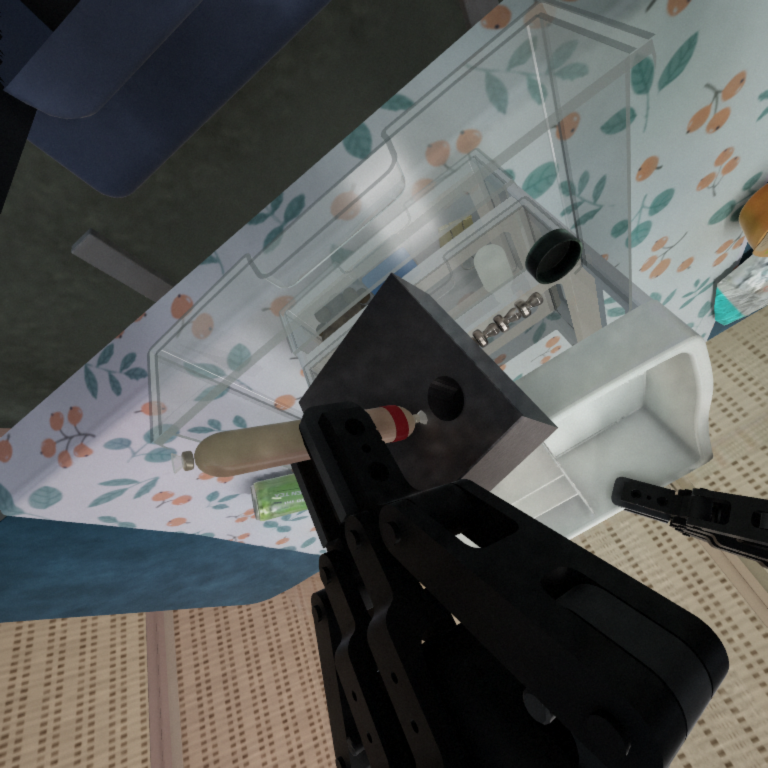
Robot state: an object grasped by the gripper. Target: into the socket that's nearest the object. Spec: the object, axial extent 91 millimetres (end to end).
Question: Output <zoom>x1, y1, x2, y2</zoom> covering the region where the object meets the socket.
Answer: <zoom>350, 350, 480, 480</zoom>
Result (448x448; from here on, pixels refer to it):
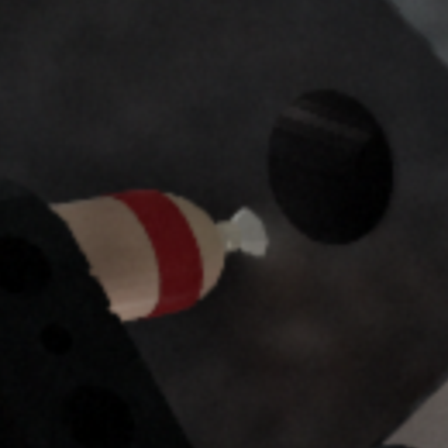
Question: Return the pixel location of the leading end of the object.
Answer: (251, 231)
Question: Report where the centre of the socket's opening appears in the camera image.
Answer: (327, 165)
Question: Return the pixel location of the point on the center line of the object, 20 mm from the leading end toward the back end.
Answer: (111, 257)
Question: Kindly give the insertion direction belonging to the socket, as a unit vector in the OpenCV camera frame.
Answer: [0.68, 0.20, 0.70]
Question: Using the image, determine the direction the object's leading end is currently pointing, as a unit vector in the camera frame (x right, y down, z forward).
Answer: [0.82, -0.09, 0.56]
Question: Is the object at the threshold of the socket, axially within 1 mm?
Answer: Yes
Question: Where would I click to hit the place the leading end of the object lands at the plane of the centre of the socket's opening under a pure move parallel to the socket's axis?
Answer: (256, 232)
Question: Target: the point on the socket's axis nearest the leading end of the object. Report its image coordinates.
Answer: (322, 164)
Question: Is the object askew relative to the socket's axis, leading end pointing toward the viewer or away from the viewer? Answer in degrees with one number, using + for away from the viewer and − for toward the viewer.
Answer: -9
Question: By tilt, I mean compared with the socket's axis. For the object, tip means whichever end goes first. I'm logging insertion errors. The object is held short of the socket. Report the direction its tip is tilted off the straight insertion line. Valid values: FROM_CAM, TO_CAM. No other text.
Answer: TO_CAM
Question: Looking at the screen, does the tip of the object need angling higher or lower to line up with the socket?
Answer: Lower
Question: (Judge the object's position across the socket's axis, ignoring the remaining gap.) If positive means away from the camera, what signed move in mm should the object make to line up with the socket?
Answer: -7 mm
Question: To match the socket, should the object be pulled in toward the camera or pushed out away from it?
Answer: Pulled in
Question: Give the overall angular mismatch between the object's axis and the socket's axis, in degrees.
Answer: 20°
